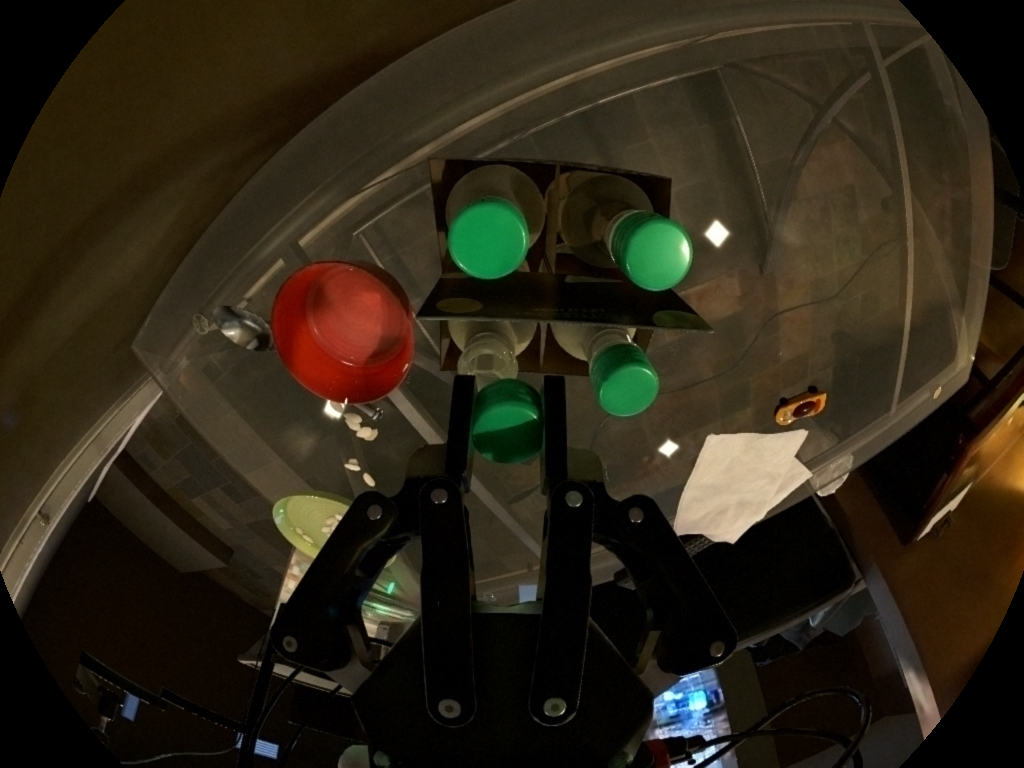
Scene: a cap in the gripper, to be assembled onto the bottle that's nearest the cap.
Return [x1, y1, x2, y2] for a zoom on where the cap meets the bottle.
[410, 320, 580, 490]
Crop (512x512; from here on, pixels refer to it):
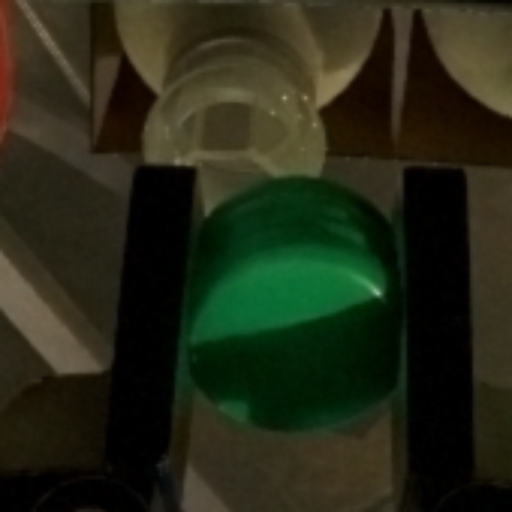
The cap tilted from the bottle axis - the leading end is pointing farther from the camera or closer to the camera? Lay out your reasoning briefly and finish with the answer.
Leading end at [296, 265]
10 mm back along its center line: [296, 311]
If it were straight, that would be at [296, 318]
The difference has a component of 6.2 px closer to the camera
At about 6.77 px/mm, that's 6.2 / 6.77 = 0.9 mm
Its rear end leans asin(0.9 / 10) = 5° that way, so its leading end points farther from the camera
Answer: farther
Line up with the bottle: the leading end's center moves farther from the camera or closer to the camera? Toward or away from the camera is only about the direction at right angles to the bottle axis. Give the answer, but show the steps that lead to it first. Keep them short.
Leading end at [296, 265], bottle at [228, 213]
Gap along the axis ≈ 8.6 mm
Pushed straight on, it lands at [296, 225]
Its miss has a component of 8.4 px farther from the camera
Scale that way ≈ 6.48 px/mm
Offset = 8.4 / 6.48 = 1.3 mm
Answer: closer
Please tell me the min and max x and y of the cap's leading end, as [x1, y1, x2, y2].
[190, 171, 401, 350]
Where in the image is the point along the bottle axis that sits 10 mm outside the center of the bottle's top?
[224, 261]
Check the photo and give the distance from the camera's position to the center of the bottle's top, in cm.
14.3 cm
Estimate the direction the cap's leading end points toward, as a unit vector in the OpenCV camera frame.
[-0.01, -0.47, 0.88]
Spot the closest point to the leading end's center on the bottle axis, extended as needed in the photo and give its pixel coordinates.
[224, 254]
